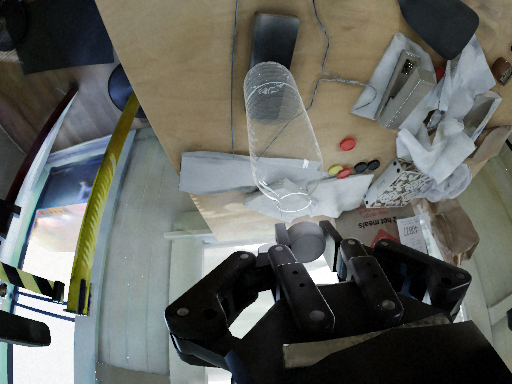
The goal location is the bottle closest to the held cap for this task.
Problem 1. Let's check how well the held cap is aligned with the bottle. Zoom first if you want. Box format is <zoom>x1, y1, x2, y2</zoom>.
<zoom>250, 170, 360, 280</zoom>
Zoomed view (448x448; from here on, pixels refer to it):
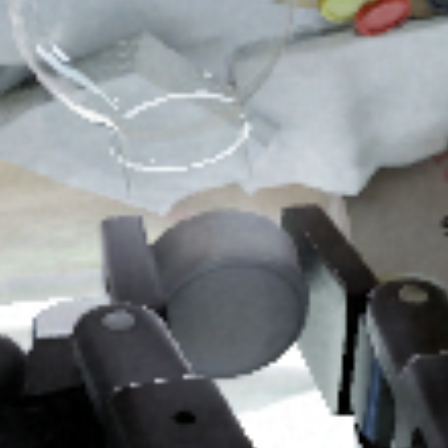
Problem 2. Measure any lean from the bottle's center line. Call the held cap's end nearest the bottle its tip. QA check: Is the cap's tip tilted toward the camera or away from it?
The tip is tilted 30° away from the camera.
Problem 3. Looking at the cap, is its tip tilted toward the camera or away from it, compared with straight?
away
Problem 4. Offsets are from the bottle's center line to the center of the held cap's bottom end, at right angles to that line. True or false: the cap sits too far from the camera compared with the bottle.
False
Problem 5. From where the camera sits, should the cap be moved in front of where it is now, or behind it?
behind
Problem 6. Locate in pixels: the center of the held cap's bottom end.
(217, 277)
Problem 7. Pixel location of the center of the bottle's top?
(181, 139)
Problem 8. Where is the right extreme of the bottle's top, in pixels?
(252, 125)
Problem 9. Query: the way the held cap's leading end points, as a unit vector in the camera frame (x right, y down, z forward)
[-0.01, -0.45, 0.89]
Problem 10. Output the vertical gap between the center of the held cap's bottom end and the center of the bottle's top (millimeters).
31.7 mm
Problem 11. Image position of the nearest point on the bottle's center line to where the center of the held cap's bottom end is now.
(209, 293)
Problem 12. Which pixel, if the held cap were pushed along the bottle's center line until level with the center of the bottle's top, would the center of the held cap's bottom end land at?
(187, 119)
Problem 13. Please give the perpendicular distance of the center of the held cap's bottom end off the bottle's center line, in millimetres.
7.3 mm
